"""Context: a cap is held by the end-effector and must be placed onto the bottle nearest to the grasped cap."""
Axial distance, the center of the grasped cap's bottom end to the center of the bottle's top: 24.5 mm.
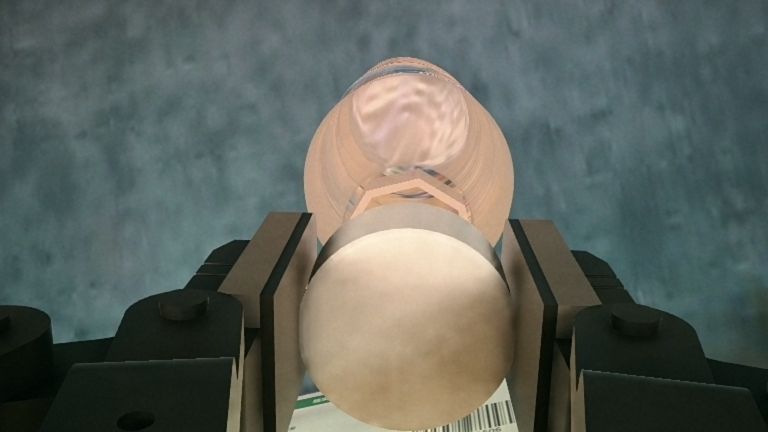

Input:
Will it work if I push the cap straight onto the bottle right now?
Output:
No. Tilt the cap's back end 3 degrees toward the camera, pivoting on its leading end. Shift the cap 1.6 mm toward the camera. Then slide it straight on.
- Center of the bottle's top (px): (408, 245)
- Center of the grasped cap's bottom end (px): (407, 297)
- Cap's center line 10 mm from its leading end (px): (407, 324)
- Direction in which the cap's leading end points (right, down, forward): [0.03, -0.28, 0.96]
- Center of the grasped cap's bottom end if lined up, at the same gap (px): (408, 287)
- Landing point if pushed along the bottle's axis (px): (407, 254)
